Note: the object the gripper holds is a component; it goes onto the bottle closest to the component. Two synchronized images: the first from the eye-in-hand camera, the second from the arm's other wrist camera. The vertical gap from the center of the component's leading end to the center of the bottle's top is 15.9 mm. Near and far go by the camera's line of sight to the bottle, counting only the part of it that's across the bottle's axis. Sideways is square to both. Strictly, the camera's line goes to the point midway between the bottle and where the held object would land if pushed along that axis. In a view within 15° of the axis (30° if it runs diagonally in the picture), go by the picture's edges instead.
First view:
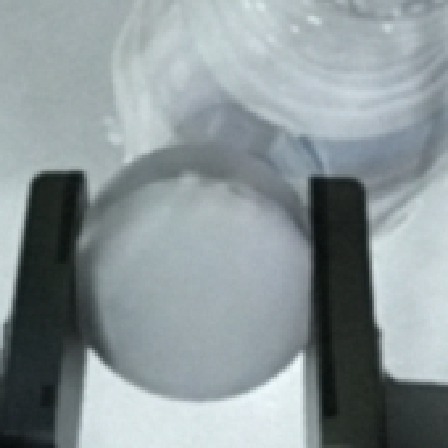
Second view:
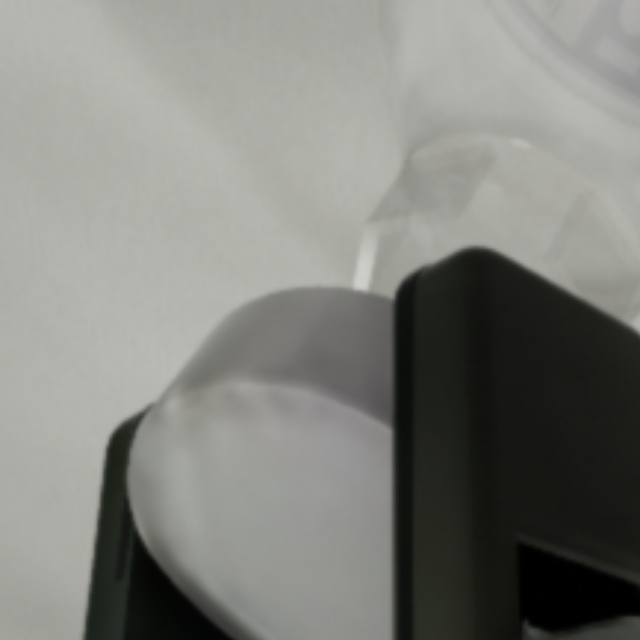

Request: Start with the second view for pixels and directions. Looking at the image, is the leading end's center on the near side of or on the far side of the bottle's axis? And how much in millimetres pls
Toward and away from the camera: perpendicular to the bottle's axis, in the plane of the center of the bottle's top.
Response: 1.1 mm to the near side
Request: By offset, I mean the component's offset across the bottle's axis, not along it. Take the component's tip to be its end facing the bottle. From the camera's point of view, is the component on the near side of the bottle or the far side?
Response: The near side.
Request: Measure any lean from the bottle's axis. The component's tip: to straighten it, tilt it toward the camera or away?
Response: Toward, by 13°.
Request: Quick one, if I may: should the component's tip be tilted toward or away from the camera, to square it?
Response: Toward
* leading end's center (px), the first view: [197, 252]
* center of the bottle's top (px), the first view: [227, 213]
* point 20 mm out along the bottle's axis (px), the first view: [190, 286]
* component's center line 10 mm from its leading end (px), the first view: [194, 287]
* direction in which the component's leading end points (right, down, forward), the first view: [0.09, -0.37, 0.92]
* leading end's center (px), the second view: [371, 439]
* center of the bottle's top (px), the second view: [476, 315]
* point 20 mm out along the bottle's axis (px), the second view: [369, 501]
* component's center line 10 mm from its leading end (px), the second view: [319, 530]
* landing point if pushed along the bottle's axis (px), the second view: [457, 294]
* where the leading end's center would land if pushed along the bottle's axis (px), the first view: [226, 196]
